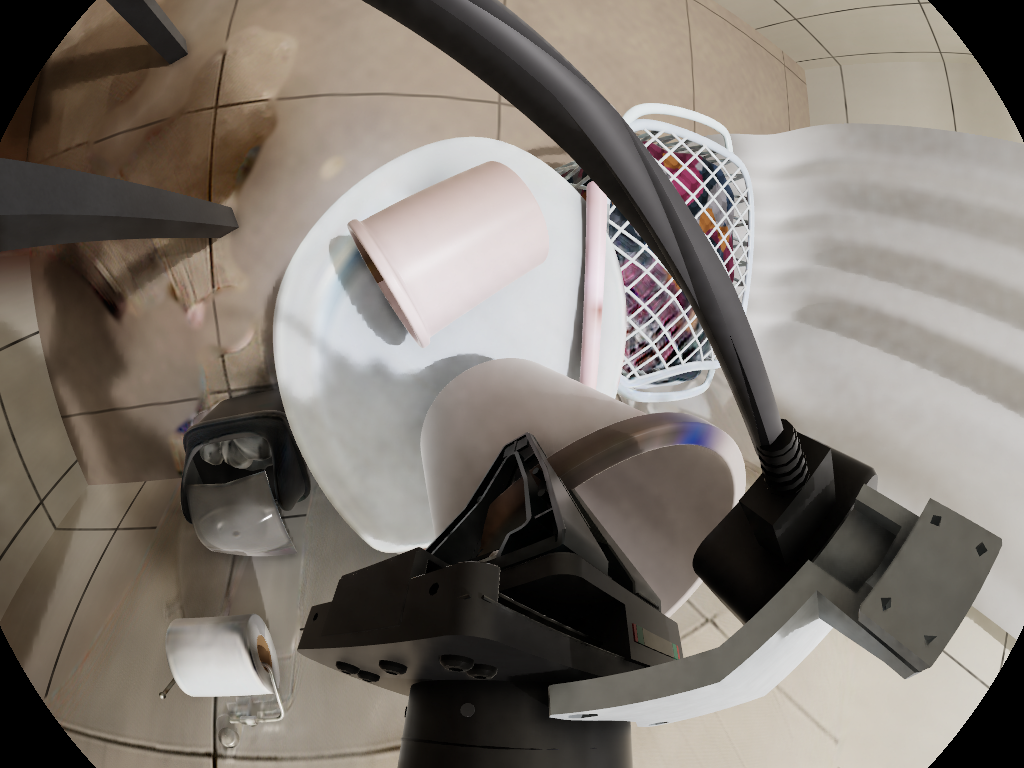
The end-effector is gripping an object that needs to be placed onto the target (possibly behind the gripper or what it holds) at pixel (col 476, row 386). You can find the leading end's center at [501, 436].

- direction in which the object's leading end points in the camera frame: [-0.37, -0.35, 0.86]
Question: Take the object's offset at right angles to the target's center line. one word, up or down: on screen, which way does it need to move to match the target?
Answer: up
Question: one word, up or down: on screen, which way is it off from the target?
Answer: down
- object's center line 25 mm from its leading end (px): [512, 450]
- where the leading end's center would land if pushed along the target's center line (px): [477, 405]
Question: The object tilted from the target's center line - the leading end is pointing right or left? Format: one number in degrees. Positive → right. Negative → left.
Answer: 1
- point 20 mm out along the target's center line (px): [483, 393]
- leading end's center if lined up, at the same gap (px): [501, 414]
